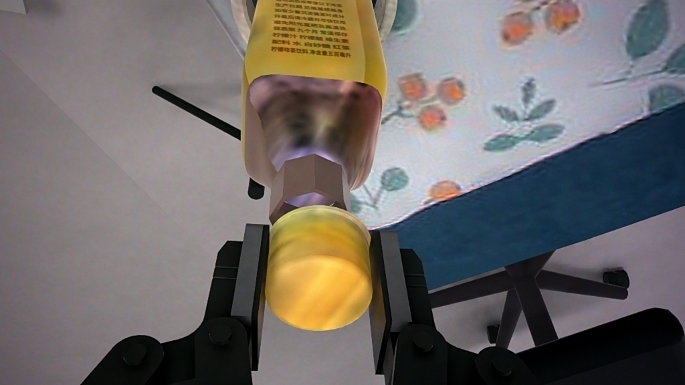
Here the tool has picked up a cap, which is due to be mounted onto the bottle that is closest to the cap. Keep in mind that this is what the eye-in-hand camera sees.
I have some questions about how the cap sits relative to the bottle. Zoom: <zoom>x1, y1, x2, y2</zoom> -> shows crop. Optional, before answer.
<zoom>220, 160, 410, 350</zoom>
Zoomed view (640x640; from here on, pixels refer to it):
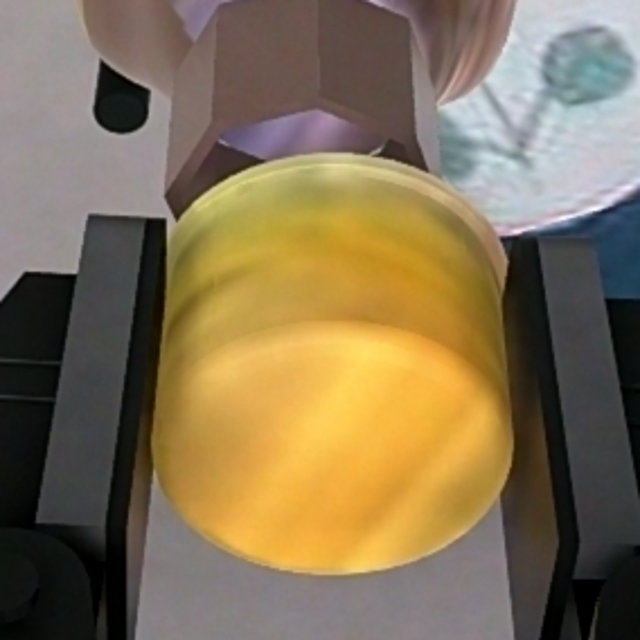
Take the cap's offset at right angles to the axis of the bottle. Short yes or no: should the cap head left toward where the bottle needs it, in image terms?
Yes
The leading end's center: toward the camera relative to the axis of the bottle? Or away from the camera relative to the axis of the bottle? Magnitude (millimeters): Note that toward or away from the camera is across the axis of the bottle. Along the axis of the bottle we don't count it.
1.9 mm away
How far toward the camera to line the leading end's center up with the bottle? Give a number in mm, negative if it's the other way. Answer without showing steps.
1.9
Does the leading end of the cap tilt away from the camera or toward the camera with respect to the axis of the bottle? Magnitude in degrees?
1 deg away
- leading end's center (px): (333, 286)
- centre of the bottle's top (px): (304, 204)
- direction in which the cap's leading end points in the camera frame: [-0.03, -0.62, 0.79]
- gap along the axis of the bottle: 9.2 mm
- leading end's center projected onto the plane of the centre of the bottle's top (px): (333, 219)
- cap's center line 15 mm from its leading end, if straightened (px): (334, 406)
